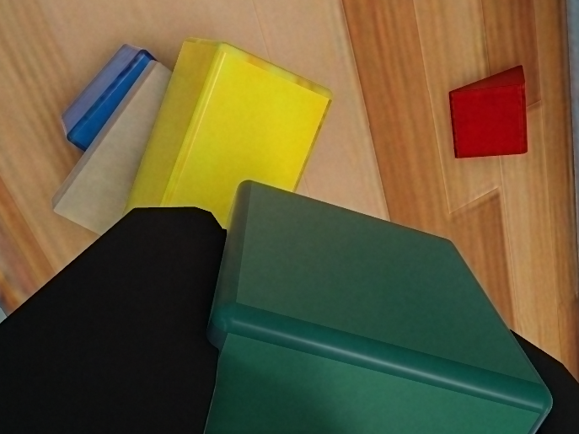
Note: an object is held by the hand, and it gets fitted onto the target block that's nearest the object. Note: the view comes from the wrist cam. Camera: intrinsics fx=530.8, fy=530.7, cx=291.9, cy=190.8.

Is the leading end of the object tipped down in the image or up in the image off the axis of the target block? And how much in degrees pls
Up, 3°

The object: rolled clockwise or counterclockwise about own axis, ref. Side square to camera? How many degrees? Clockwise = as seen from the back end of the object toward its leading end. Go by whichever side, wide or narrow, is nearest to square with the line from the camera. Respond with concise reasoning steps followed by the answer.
Across its leading end, its midline runs from (210, 269) to (412, 324)
Square to the camera, that would run from (208, 308) to (421, 286)
So it's rolled about 24° clockwise
Answer: Clockwise, 24°

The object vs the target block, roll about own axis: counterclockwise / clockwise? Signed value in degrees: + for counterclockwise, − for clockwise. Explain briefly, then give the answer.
Across its leading end, its midline runs from (210, 269) to (412, 324)
Matched to the target block, that would run from (214, 259) to (407, 333)
So it's rolled about 6° counterclockwise
Answer: 6

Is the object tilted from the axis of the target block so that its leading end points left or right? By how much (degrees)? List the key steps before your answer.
Leading end at (314, 297)
20 mm back along its center line: (325, 404)
If it were straight, that would be at (401, 382)
The difference has a component of 70.1 px left
At about 8.47 px/mm, that's 70.1 / 8.47 = 8.3 mm
Its back end leans asin(8.3 / 20) = 25° that way, so its leading end points right
Answer: Right, 25°

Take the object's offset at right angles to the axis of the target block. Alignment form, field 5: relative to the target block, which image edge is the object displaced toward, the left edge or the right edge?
Left edge

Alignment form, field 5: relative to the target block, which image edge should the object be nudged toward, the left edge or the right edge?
Right edge

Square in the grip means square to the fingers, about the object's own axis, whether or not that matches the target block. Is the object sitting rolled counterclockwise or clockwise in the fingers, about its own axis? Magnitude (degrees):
Counterclockwise, 3°
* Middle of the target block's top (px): (232, 203)

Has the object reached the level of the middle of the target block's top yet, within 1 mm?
No
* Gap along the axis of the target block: 42.6 mm
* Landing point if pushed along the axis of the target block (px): (218, 204)
